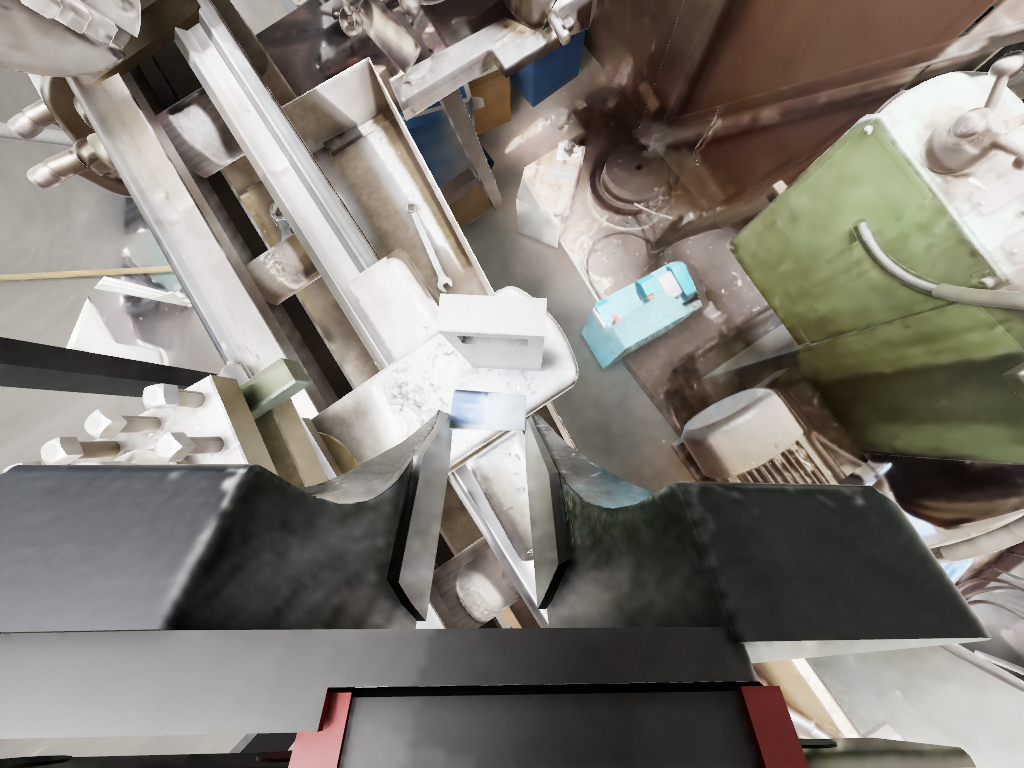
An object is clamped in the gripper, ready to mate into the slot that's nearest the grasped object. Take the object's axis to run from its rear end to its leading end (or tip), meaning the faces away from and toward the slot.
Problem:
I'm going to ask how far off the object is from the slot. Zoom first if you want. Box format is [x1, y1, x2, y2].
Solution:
[370, 280, 550, 460]
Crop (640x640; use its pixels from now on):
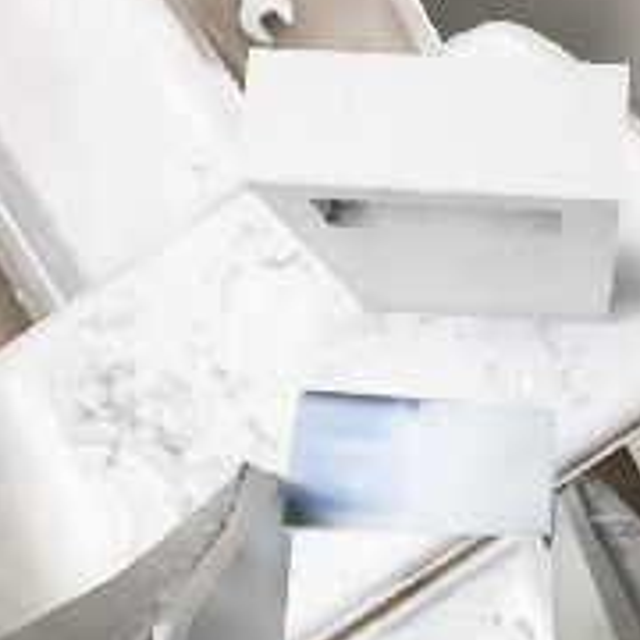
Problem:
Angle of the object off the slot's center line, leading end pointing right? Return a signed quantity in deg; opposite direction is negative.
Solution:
0
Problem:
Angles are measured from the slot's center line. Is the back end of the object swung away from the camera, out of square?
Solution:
Yes
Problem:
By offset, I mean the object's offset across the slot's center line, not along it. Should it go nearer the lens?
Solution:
No
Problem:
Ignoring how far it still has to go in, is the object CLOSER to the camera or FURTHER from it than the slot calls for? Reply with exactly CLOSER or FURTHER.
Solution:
CLOSER
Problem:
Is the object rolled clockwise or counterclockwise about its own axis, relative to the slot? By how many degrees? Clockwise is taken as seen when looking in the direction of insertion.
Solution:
7° clockwise
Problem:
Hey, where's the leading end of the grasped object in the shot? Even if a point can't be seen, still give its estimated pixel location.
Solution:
[426, 400]
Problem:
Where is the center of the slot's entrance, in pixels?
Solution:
[440, 219]
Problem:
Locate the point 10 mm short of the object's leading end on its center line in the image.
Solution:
[419, 489]
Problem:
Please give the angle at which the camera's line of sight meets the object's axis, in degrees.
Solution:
86
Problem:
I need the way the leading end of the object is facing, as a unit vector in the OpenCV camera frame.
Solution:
[0.07, -0.99, 0.09]
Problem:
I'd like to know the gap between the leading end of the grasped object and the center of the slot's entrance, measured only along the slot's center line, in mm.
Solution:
24
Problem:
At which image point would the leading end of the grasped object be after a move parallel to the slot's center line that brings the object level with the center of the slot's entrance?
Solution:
[441, 196]
